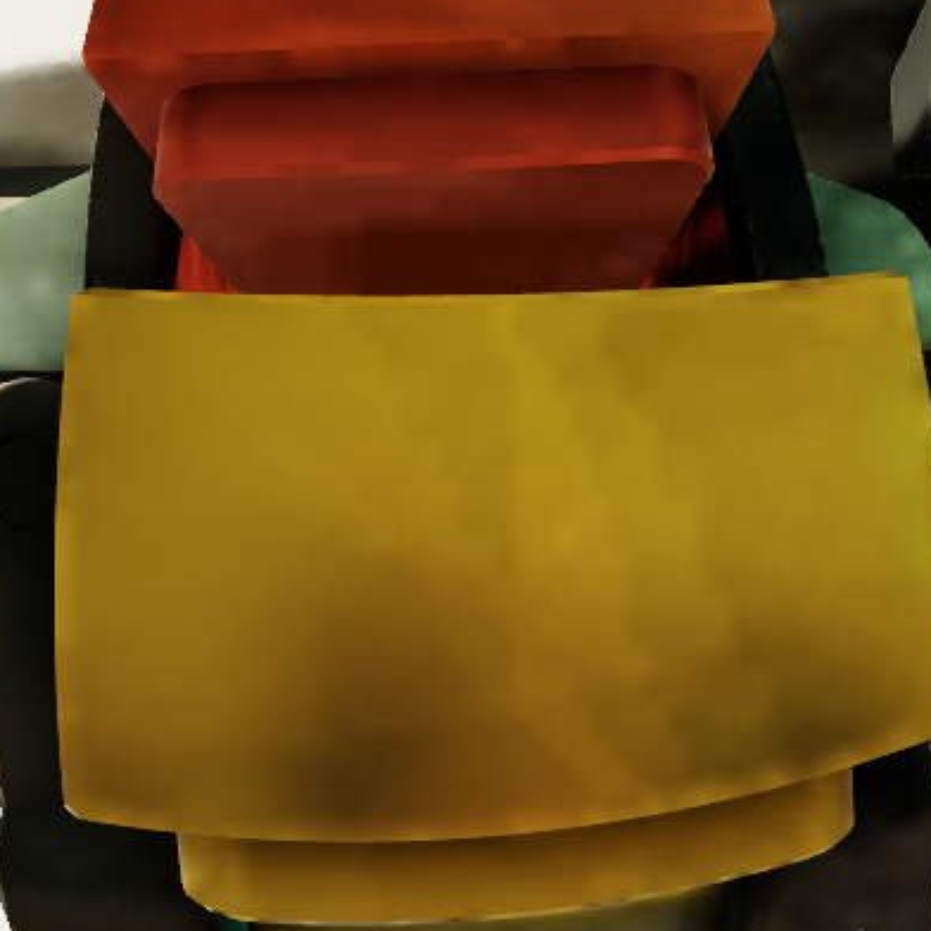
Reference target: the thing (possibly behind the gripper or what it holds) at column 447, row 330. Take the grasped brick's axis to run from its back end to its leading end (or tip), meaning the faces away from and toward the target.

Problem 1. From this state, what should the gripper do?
Roll the grasped brick 5° counterclockwise, as seen from its back end. Shift the grasped brick 2.0 mm to the far side. Then push it straight on.
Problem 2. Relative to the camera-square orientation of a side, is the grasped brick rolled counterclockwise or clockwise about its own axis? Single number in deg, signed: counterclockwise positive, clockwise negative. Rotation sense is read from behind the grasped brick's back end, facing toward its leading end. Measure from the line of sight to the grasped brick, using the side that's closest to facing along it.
-5
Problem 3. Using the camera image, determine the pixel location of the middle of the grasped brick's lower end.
[452, 409]
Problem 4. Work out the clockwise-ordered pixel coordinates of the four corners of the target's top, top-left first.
[123, 175], [741, 149], [582, 385], [328, 397]
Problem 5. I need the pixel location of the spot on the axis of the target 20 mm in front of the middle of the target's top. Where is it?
[464, 600]
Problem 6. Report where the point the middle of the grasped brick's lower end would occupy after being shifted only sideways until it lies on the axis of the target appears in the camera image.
[452, 413]
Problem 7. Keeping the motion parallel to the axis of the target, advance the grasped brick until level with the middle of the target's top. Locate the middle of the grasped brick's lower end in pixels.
[448, 324]
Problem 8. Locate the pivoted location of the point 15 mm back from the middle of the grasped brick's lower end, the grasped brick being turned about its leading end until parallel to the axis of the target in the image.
[466, 620]
